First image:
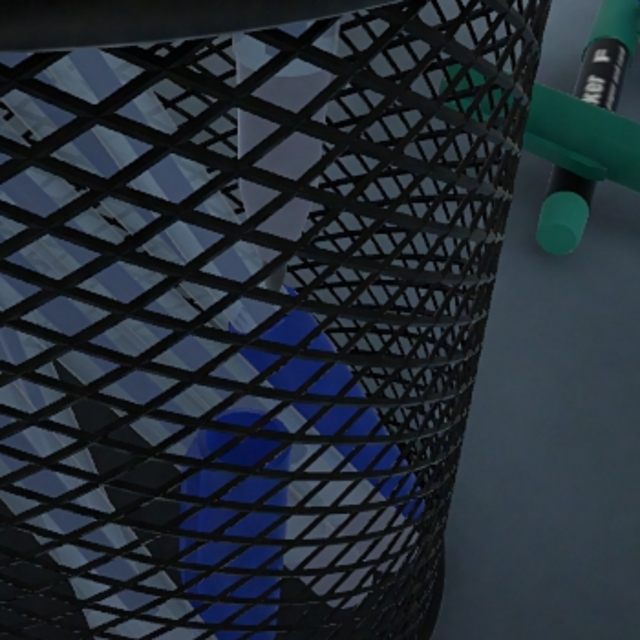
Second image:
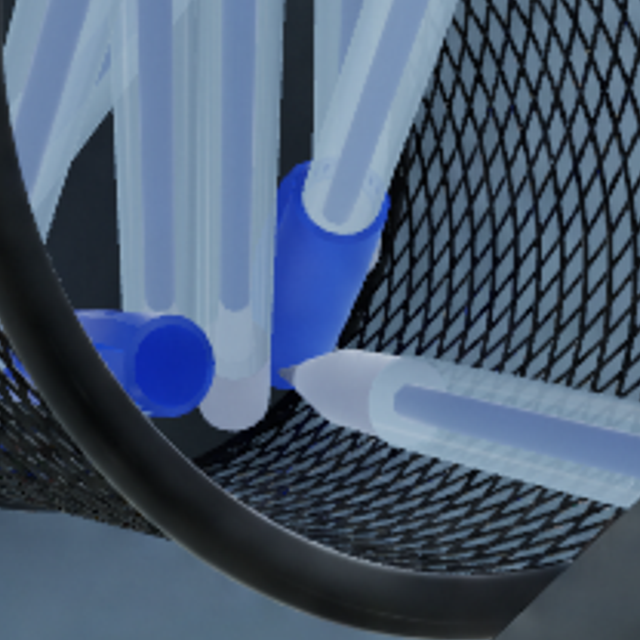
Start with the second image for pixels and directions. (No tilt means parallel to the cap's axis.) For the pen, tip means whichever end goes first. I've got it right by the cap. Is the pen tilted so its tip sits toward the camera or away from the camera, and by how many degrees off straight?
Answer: Tip away from the camera, 4°
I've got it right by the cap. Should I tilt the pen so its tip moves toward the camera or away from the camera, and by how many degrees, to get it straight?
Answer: Tip toward the camera, 4°
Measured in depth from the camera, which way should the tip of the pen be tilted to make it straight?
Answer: Toward the camera
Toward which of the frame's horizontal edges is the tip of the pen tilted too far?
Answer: Toward the top edge
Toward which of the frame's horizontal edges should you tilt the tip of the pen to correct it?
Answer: Toward the bottom edge
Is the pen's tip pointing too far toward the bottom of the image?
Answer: No
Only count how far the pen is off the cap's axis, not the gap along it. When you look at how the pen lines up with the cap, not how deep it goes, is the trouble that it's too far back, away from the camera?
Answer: Yes
